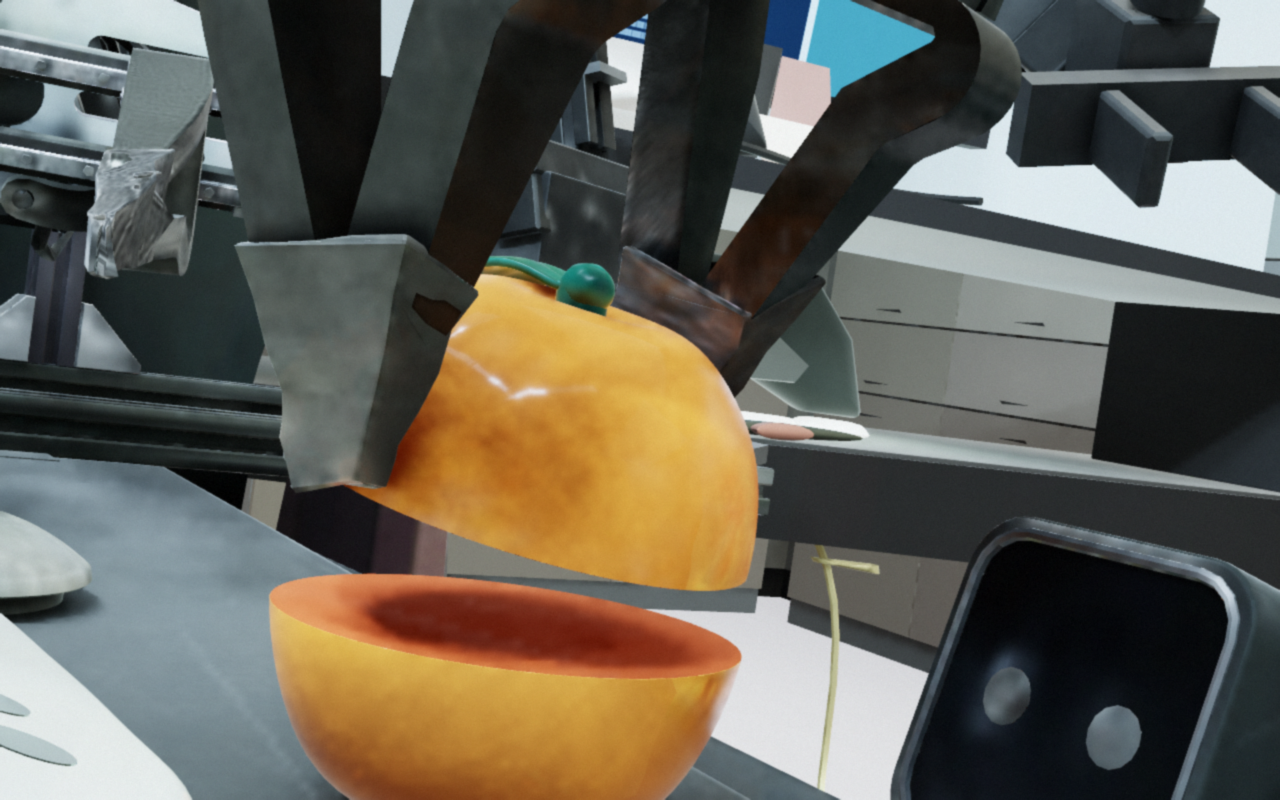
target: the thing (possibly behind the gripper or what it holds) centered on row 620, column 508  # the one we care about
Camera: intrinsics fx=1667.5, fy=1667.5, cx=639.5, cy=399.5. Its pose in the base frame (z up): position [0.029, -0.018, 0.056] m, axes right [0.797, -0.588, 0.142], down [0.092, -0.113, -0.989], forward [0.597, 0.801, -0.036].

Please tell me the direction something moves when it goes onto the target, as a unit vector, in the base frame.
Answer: [0.00, 0.00, -1.00]
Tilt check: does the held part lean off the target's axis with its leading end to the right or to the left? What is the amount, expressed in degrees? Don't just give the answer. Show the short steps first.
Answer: Leading end at x=521, y=508
30 mm back along its center line: x=592, y=283
If it were straight, that would be at x=554, y=274
The difference has a component of 38.8 px to the right
At about 7.96 px/mm, that's 38.8 / 7.96 = 4.9 mm
Its back end leans asin(4.9 / 30) = 9° that way, so its leading end points to the left
Answer: left, 9°
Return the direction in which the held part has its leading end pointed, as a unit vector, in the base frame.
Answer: [-0.09, 0.17, -0.98]
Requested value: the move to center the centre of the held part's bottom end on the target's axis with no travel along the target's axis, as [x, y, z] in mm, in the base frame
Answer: [0.2, -0.4, 0.0]
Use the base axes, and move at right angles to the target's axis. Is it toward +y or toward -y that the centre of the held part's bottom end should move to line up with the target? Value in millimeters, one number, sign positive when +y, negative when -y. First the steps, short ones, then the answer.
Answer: Move to the right ≈ 0.3 mm, along [0.84, -0.55, 0.00]
Move away from the viewer ≈ -0.2 mm, along [0.55, 0.84, 0.00]
y: 0.3 × -0.55 + -0.2 × 0.84 = -0.3 mm
Answer: -0.3
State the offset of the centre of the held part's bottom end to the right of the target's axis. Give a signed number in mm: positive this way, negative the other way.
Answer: -0.3
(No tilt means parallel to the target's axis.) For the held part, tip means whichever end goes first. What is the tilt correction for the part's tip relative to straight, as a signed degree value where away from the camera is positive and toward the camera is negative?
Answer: -5°
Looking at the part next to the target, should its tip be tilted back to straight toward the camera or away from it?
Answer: Its tip should be tilted back toward the camera.
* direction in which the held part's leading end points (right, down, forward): [-0.31, 0.94, 0.12]
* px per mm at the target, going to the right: 7.9
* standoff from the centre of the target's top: 14.4 mm
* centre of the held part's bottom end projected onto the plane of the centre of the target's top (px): x=505, y=619
